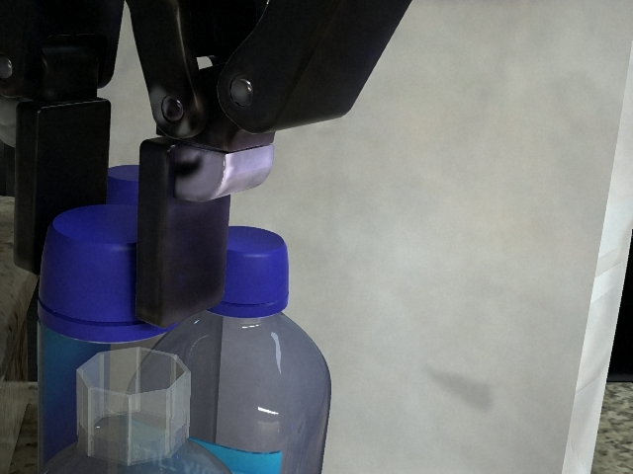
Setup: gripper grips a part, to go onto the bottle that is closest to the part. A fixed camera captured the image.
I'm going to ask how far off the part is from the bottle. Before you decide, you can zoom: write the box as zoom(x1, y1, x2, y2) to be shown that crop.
zoom(0, 174, 300, 474)
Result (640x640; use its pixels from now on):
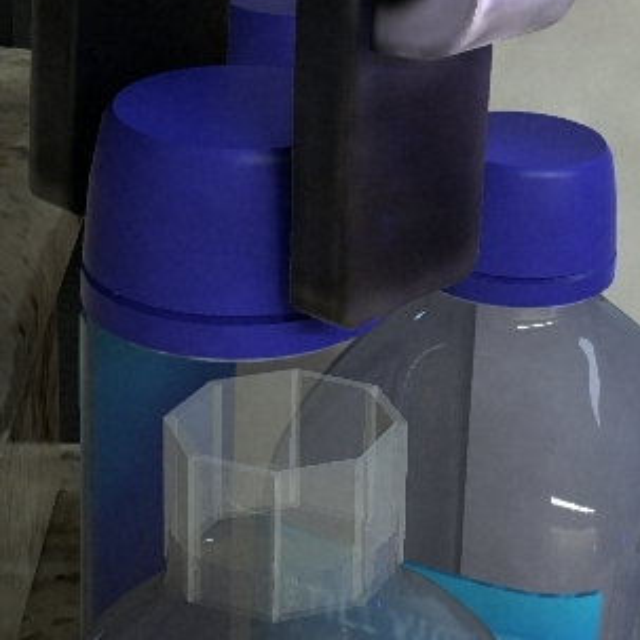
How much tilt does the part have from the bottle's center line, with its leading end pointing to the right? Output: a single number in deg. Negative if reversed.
-0.1
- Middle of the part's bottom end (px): (240, 299)
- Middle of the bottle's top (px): (286, 419)
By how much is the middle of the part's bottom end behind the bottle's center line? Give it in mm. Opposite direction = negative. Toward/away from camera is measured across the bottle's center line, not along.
-5.7
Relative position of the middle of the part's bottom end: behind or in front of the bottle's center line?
In front
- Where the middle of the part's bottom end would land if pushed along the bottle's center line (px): (238, 445)
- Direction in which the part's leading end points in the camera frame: [-0.08, 0.94, 0.34]
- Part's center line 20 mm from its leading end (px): (242, 118)
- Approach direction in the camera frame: [-0.07, 0.95, 0.32]
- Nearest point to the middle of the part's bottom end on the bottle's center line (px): (288, 278)
